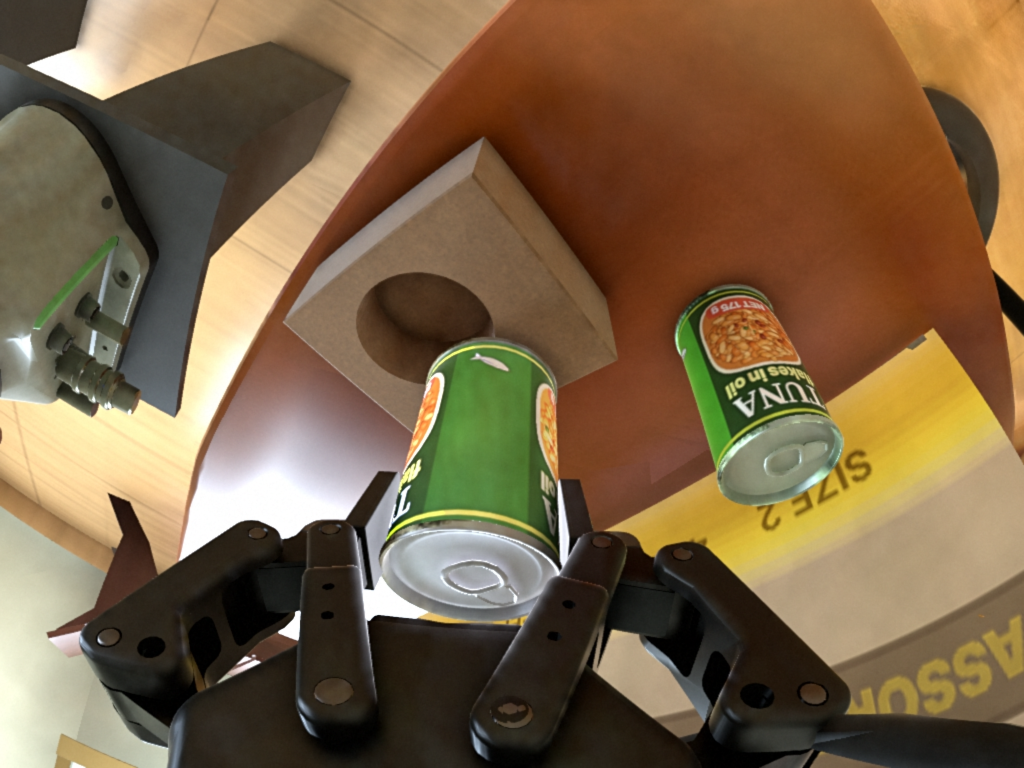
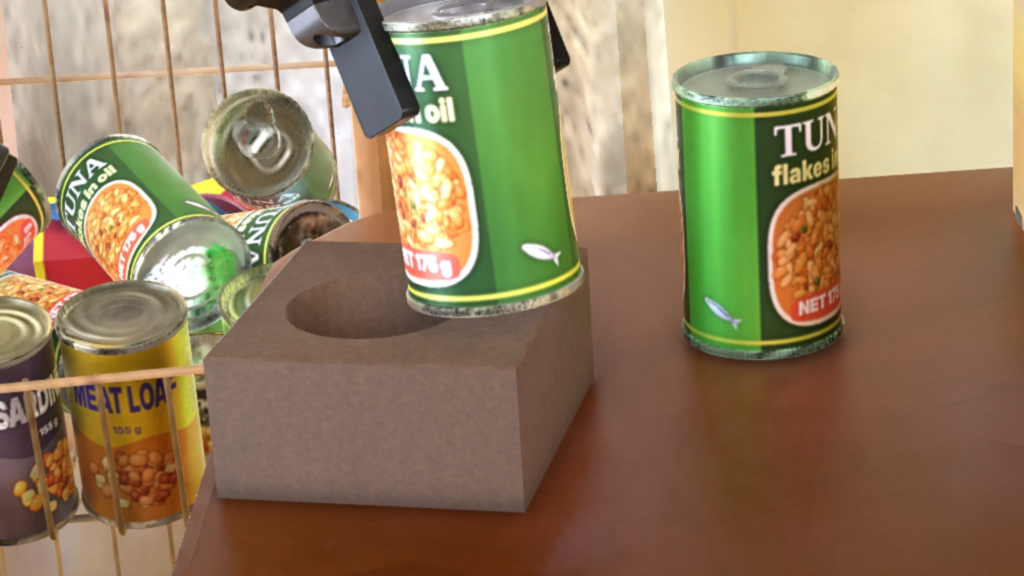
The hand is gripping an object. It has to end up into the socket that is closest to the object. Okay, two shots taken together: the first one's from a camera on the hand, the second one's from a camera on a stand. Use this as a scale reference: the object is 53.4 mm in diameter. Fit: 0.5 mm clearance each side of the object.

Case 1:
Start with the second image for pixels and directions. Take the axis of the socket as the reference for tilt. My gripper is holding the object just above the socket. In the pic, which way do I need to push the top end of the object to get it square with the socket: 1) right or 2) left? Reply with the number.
1
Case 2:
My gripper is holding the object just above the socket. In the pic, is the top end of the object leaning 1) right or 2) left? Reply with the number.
2
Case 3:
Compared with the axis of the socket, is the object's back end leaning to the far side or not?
yes
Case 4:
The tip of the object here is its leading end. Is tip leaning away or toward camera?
toward
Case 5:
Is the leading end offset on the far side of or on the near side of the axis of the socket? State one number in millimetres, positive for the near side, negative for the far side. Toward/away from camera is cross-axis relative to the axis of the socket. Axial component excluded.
+5.2
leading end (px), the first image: (491, 391)
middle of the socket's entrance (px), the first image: (424, 333)
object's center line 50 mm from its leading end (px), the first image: (480, 484)
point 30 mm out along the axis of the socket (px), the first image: (409, 387)
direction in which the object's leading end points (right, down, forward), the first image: [0.04, -0.61, 0.79]
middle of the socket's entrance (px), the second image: (375, 304)
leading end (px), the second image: (496, 289)
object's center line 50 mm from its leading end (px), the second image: (473, 127)
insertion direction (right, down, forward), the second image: [0.06, 0.93, 0.35]
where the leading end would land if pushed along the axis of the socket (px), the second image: (496, 302)
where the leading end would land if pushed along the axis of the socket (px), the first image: (492, 385)
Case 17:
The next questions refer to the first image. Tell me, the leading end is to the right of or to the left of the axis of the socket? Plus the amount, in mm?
right, 30.3 mm
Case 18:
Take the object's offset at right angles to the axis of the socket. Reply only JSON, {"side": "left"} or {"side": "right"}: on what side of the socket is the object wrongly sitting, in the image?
{"side": "right"}
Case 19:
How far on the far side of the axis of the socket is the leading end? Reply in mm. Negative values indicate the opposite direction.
+20.9
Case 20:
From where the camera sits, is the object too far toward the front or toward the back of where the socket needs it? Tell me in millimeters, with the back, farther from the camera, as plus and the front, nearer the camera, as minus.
+20.9 mm
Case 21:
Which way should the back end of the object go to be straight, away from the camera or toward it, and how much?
Away from the camera, 6 degrees.
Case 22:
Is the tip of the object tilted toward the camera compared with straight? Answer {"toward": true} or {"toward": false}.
{"toward": false}
